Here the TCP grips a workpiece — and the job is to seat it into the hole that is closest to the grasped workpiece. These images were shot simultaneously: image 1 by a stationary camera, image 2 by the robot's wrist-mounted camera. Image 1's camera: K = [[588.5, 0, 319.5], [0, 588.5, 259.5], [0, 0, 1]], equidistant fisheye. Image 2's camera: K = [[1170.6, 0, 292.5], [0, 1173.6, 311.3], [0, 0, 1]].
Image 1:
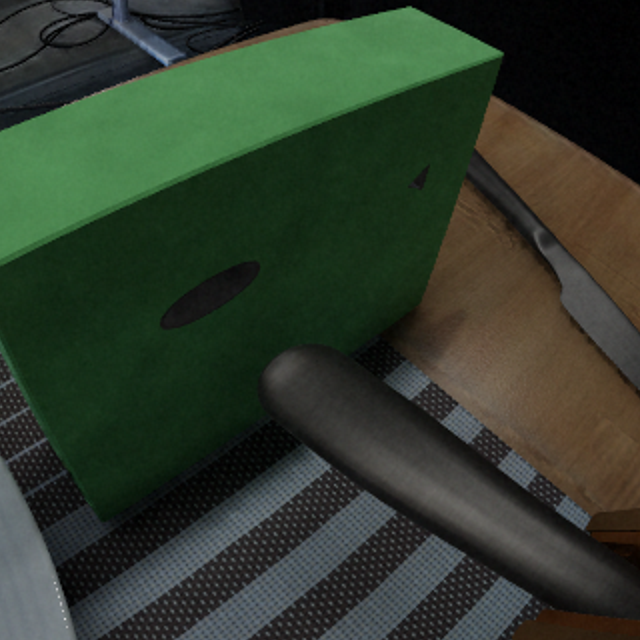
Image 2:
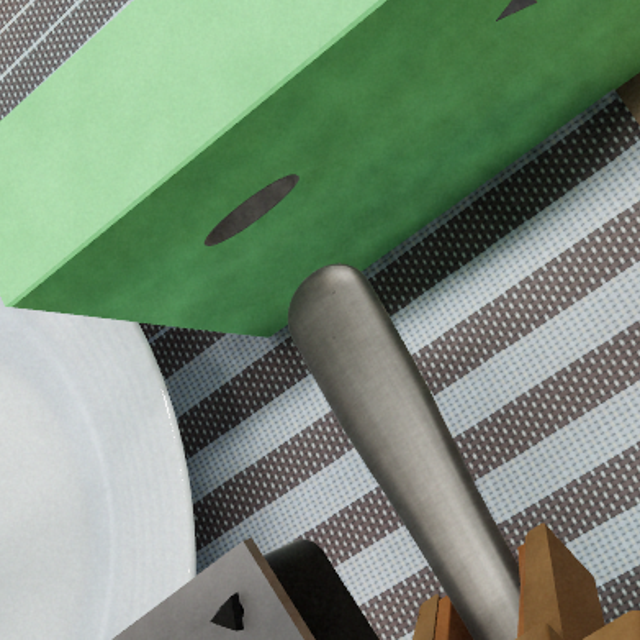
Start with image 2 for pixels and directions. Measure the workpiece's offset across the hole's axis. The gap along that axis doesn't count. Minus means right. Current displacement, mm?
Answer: -4.5 mm
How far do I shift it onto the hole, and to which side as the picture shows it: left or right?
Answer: 4.5 mm to the left
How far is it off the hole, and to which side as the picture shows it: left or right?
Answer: 4.5 mm to the right
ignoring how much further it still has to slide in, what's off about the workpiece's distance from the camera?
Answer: it's too far
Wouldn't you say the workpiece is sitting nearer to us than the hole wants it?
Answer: No
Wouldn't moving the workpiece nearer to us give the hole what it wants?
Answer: Yes
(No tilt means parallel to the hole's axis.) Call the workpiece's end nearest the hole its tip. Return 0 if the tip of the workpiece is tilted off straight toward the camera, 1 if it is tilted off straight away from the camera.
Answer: 1
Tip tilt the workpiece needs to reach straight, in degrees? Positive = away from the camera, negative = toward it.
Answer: -7.9°
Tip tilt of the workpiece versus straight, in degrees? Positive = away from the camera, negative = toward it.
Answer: +7.9°
